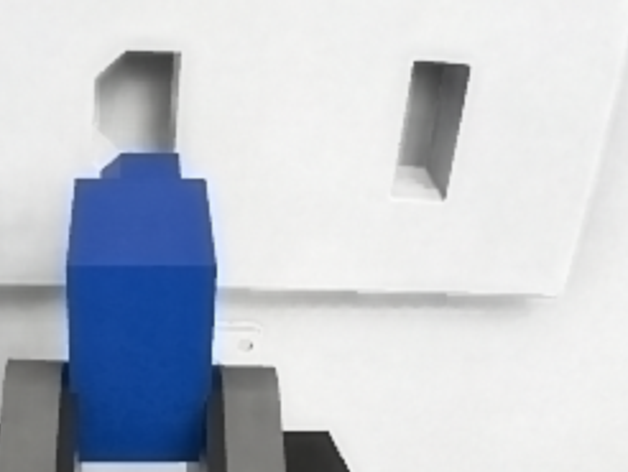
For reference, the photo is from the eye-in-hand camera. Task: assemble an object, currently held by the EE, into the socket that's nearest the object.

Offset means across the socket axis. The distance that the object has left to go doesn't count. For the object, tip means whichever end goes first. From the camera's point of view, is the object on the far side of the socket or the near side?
The far side
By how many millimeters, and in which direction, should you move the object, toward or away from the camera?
1.6 mm toward the camera
